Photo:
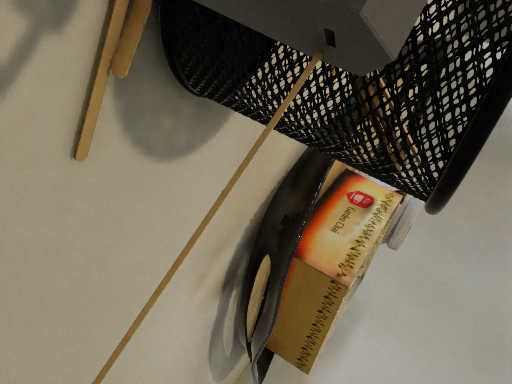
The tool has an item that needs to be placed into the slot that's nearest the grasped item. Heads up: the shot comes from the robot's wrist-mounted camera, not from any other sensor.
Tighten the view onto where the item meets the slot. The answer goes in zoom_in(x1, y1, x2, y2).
zoom_in(180, 0, 400, 220)
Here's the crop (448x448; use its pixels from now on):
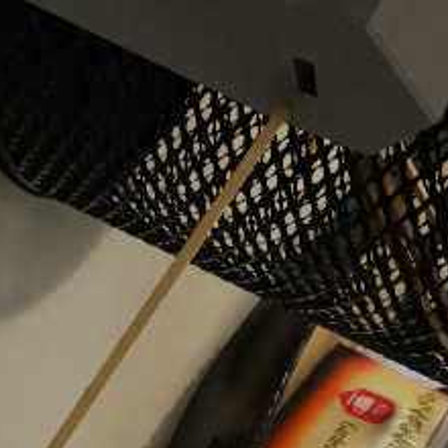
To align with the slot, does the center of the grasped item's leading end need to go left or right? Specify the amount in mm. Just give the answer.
right, 0.1 mm
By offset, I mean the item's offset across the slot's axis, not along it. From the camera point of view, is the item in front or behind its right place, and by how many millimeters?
Behind, 5.1 mm
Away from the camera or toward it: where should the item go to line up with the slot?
Toward it
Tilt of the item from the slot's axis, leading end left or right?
right
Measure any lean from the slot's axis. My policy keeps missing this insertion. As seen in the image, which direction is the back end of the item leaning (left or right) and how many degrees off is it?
Left, 4.6 degrees
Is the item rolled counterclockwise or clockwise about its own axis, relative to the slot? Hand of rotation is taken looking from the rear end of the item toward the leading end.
clockwise
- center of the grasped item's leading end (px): (291, 99)
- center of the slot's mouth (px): (305, 77)
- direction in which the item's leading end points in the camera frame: [0.56, -0.83, 0.06]
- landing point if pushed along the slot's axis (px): (292, 98)
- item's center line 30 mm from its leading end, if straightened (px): (136, 375)
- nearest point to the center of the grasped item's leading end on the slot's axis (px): (304, 78)
